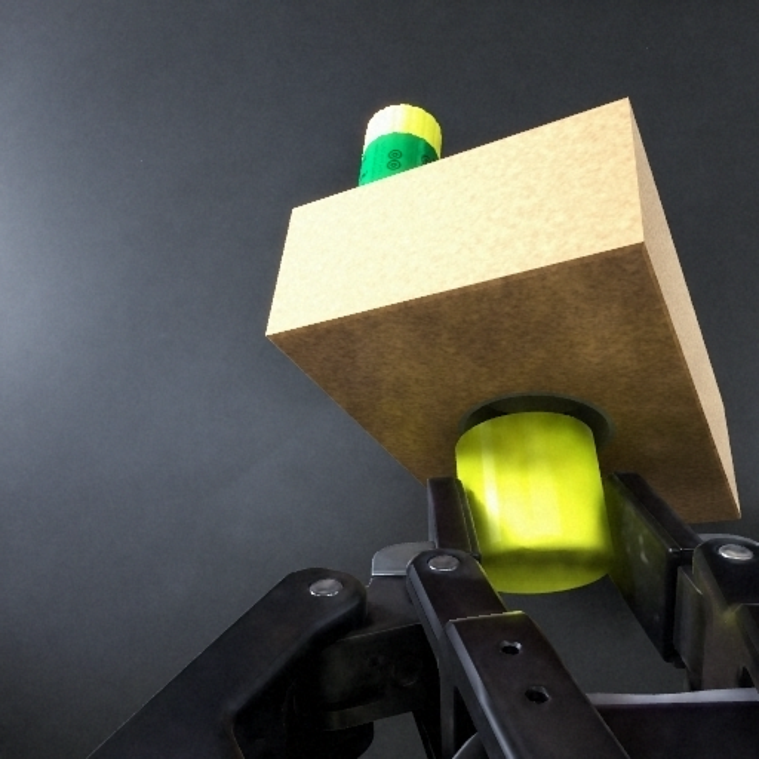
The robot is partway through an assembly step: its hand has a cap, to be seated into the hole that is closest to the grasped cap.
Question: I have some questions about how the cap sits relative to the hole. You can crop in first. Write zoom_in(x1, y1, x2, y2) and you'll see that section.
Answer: zoom_in(410, 300, 710, 600)
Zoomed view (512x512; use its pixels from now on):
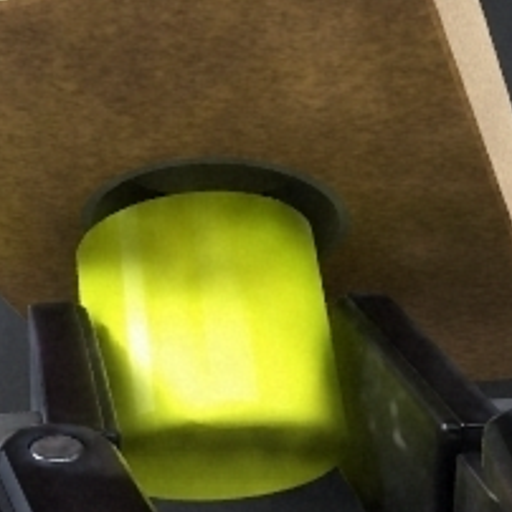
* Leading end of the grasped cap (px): x=193, y=248
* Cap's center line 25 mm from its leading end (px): x=217, y=430
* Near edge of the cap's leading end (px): x=192, y=191
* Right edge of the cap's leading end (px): x=312, y=237
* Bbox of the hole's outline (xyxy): [91, 163, 339, 279]
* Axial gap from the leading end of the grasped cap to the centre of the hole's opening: 2.3 mm
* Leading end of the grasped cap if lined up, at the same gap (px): x=213, y=240
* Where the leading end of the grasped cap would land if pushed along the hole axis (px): x=193, y=233
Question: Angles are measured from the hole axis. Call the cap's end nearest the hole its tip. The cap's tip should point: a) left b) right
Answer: b
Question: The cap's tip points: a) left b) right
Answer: a
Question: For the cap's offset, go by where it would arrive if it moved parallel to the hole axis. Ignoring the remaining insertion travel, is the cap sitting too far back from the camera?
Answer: Yes.
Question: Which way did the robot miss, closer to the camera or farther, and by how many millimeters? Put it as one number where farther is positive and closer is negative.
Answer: +2.1 mm
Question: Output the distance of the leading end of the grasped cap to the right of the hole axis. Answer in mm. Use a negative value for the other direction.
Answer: -2.6
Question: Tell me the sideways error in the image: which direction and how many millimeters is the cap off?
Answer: Left, 2.6 mm
